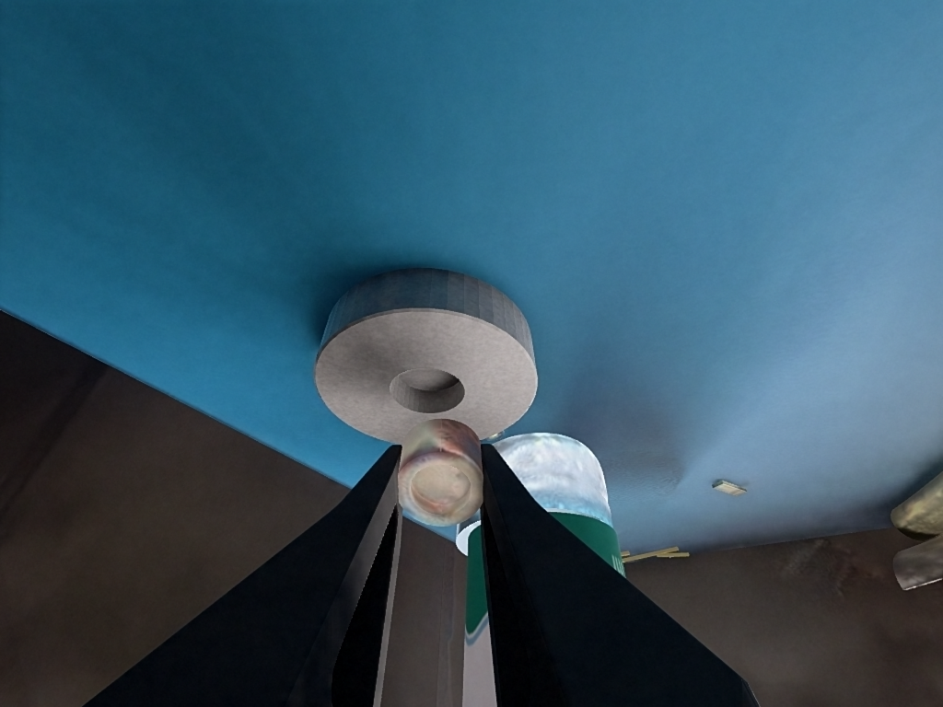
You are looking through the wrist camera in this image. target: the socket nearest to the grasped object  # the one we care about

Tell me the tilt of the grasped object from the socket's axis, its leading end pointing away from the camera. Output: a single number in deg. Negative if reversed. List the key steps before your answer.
If it were straight, the grasped object would be seen about 61° from end-on
It's seen about 37° from end-on
Its rear end leans 61 - 37 = 24° towards the camera, so its leading end points away from the camera
Final answer: 24
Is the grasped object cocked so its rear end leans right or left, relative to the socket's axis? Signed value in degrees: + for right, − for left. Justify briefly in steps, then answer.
Leading end at (441, 451)
10 mm back along its center line: (440, 476)
If it were straight, that would be at (440, 486)
The difference has a component of 0.6 px left
At about 3.93 px/mm, that's 0.6 / 3.93 = 0.2 mm
Its rear end leans asin(0.2 / 10) = 1° that way, so its leading end points right
Final answer: -1
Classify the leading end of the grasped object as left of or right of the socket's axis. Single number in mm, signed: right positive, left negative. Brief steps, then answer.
Leading end at (441, 451), socket at (427, 392)
Gap along the axis ≈ 19.8 mm
Pushed straight in, it lands at (444, 393)
Its miss has a component of 16.9 px right
Scale that way ≈ 3.3 px/mm
Offset = 16.9 / 3.3 = 5.1 mm
Final answer: 5.1
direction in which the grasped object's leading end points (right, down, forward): [-0.03, -0.41, 0.91]
